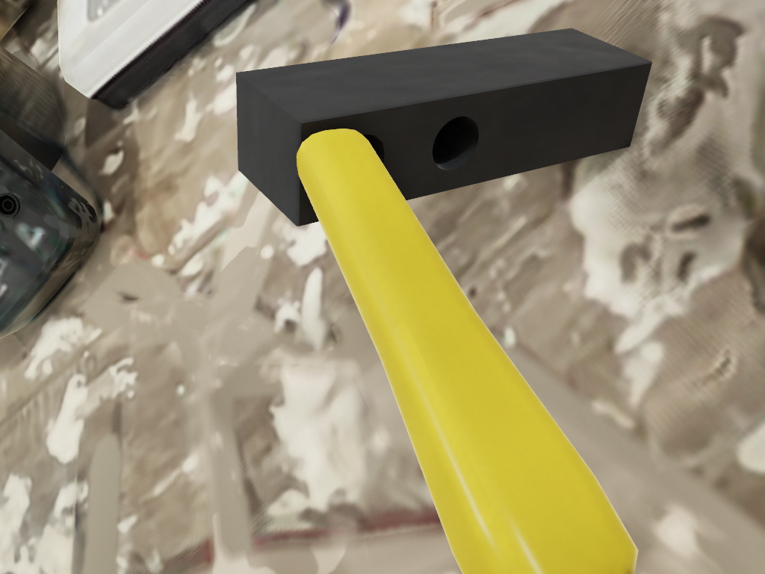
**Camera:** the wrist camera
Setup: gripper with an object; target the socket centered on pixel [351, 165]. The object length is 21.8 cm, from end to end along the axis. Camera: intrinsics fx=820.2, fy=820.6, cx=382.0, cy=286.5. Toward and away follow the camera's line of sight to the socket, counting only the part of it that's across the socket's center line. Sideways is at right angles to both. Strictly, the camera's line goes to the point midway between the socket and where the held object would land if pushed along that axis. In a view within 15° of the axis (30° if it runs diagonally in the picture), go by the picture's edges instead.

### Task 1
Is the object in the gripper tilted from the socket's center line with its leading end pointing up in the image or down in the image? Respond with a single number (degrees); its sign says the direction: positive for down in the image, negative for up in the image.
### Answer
-17
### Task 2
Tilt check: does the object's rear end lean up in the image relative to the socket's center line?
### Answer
No
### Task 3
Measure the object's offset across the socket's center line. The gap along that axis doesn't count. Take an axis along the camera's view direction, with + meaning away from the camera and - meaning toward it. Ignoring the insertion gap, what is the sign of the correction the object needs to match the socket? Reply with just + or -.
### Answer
+
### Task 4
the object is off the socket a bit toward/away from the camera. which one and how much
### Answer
toward, 13.8 mm
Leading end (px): (330, 150)
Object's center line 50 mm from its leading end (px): (432, 346)
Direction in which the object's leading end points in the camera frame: [-0.37, -0.74, 0.57]
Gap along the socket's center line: 8.2 mm
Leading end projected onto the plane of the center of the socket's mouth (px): (310, 135)
